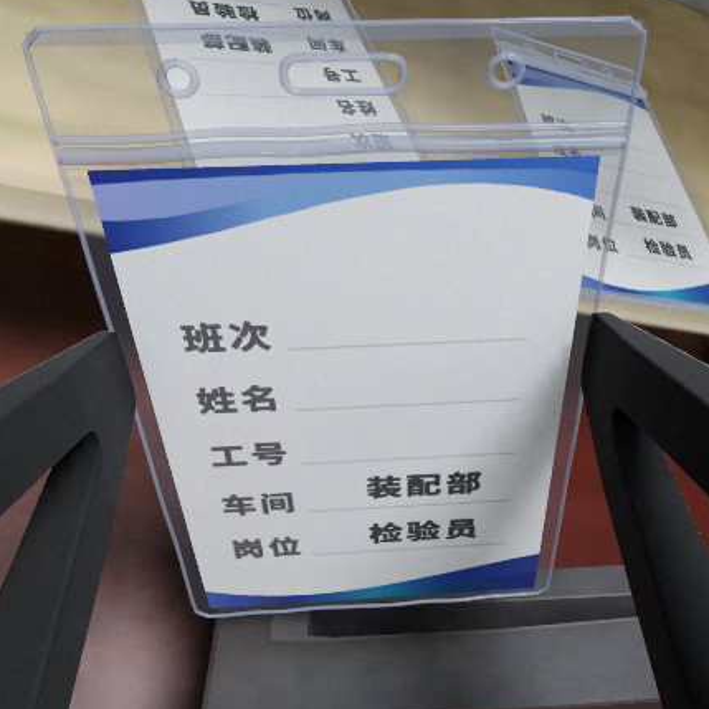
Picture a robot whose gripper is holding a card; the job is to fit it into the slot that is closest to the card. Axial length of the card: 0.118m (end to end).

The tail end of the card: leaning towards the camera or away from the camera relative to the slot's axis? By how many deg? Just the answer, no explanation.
1 degree away
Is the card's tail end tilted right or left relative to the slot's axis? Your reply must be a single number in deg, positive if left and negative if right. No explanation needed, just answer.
1
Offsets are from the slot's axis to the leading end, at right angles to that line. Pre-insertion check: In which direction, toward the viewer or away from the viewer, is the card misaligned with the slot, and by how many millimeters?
Toward the viewer, 6 mm
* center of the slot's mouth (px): (484, 616)
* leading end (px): (374, 606)
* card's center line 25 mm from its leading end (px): (369, 529)
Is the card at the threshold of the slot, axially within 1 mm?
no
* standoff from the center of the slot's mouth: 12 mm
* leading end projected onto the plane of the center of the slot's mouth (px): (376, 637)
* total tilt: 1 degree
